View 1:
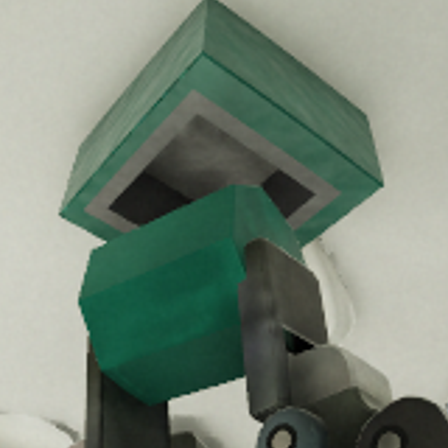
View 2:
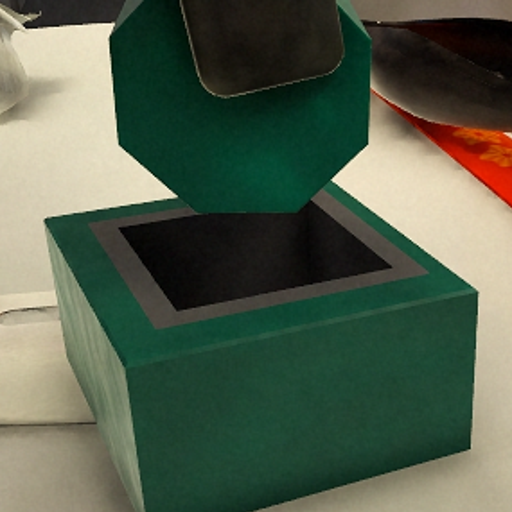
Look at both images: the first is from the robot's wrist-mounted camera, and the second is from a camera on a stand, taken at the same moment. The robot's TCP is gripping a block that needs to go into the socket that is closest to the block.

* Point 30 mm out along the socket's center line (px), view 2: [239, 86]
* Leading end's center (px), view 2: [245, 173]
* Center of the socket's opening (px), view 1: [209, 201]
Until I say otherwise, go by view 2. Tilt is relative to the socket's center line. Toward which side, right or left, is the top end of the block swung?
right
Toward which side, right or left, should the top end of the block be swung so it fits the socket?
left
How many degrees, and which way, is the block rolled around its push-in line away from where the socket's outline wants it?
18.6° clockwise.
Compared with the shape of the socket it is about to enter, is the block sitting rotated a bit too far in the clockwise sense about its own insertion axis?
Yes
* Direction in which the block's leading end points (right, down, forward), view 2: [-0.04, 0.87, 0.49]
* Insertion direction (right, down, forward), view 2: [0.00, 0.87, 0.49]
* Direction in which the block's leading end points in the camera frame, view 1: [0.09, -0.69, 0.72]
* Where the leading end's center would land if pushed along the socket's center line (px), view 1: [210, 200]
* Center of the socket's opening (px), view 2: [249, 246]
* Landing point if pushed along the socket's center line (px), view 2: [250, 247]
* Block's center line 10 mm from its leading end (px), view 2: [243, 118]
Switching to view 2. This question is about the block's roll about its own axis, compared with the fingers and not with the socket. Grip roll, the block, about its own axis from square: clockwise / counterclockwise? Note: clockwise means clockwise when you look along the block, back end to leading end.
Clockwise
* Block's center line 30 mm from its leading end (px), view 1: [200, 332]
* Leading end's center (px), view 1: [208, 238]
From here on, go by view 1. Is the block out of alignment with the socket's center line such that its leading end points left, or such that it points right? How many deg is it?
Right, 1.1°
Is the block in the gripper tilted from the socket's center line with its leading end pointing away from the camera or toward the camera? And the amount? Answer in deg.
Away, 1.8°
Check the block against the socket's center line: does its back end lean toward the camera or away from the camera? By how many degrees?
Toward, 1.8°
